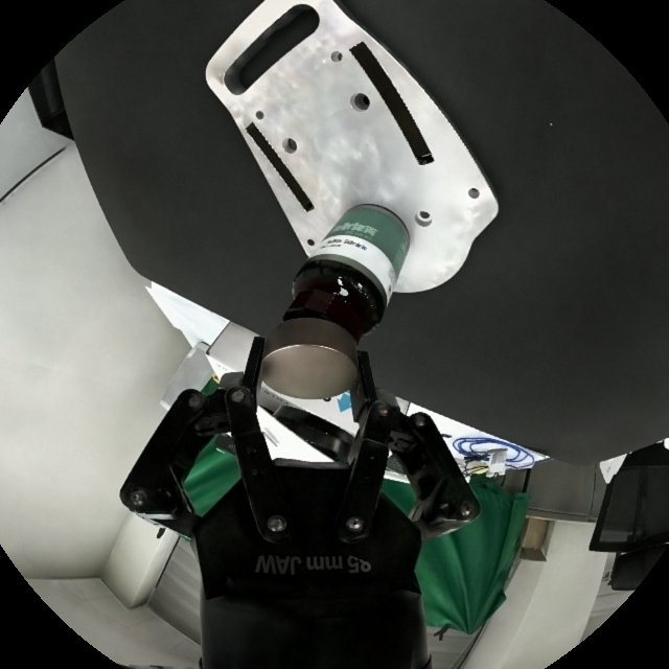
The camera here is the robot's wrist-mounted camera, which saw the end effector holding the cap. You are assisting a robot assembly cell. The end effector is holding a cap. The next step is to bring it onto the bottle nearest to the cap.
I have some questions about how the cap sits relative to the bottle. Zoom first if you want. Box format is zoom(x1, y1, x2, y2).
zoom(220, 280, 370, 430)
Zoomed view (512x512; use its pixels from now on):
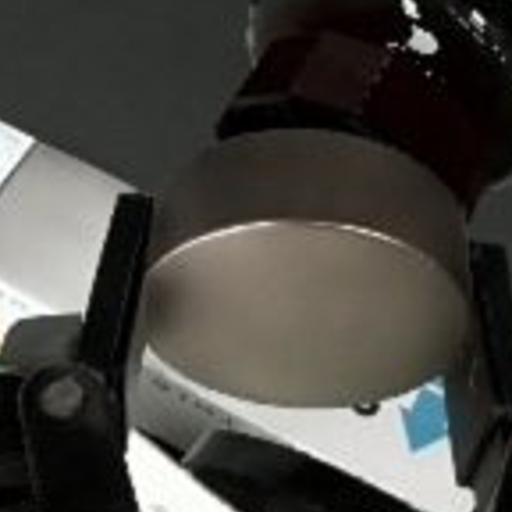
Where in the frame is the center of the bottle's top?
(333, 188)
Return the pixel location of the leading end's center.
(306, 241)
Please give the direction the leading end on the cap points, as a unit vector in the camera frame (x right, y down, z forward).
[-0.01, -0.75, 0.66]
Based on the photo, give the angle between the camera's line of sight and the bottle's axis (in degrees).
61°
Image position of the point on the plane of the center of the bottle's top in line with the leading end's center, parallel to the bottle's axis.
(336, 187)
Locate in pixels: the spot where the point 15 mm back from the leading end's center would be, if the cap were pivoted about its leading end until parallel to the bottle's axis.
(266, 314)
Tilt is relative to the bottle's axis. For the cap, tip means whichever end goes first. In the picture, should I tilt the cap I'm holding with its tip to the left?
No
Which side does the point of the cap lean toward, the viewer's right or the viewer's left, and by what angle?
The viewer's left, 20°
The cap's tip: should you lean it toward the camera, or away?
toward
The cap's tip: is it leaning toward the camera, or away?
away
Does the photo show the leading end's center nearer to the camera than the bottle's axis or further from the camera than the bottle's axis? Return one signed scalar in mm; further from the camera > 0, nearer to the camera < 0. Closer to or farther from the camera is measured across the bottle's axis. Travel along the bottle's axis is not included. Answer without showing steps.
-0.9
